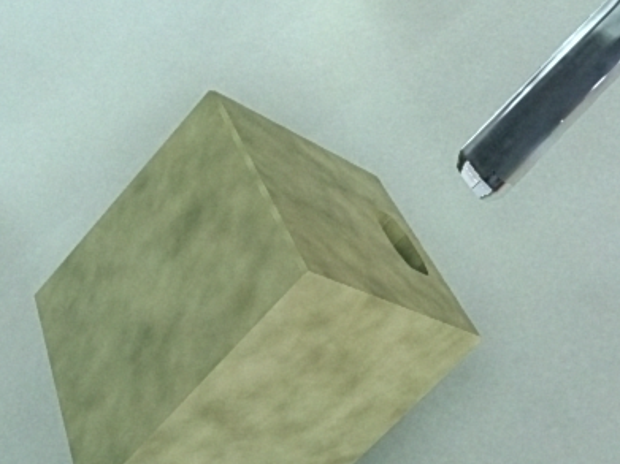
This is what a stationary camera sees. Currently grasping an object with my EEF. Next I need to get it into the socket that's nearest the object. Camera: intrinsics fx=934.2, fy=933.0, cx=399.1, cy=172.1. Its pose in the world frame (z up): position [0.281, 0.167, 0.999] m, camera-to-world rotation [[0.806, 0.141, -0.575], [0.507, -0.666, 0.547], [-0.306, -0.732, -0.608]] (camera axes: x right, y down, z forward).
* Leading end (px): (470, 184)
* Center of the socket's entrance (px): (400, 240)
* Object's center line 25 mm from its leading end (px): (590, 62)
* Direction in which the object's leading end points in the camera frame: [-0.67, 0.70, 0.25]
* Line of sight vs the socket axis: 73 degrees
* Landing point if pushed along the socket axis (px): (409, 246)
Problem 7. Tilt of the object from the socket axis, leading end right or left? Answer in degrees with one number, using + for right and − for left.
0
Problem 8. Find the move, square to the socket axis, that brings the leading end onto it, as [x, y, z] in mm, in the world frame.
[-0.8, -0.4, 1.6]
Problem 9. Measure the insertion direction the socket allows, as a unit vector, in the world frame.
[-0.58, -0.68, -0.46]
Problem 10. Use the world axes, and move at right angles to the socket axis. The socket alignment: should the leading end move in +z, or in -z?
+z
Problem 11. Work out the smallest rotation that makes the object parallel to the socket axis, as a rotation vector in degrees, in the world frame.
[0, 0, 0]
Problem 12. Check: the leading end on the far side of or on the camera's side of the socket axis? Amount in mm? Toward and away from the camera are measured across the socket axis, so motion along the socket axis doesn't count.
Far side, 1 mm
